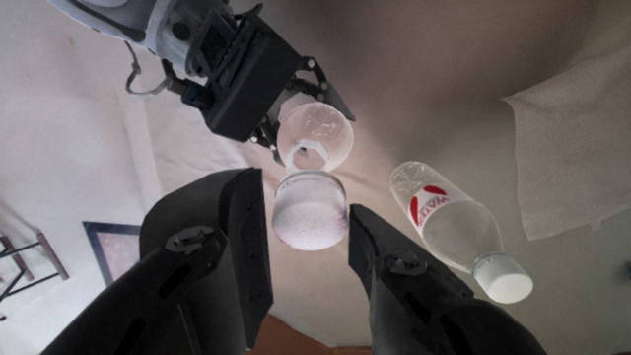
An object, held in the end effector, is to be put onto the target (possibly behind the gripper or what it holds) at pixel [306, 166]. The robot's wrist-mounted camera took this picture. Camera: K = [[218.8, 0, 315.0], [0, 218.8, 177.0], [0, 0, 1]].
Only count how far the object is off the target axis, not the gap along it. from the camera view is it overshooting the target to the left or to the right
to the right
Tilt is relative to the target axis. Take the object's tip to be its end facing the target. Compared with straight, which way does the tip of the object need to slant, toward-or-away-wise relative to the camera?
Away from the camera
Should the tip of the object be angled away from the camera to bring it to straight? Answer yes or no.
yes
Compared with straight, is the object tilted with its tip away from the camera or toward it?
It's tilted with its tip toward the camera.
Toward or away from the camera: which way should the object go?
Toward the camera
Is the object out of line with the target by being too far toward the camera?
No
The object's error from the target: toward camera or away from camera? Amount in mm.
Away from camera, 2 mm.
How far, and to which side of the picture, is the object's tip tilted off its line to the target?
9° to the left
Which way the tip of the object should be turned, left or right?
It should be turned to the right.
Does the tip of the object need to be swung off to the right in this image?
Yes.
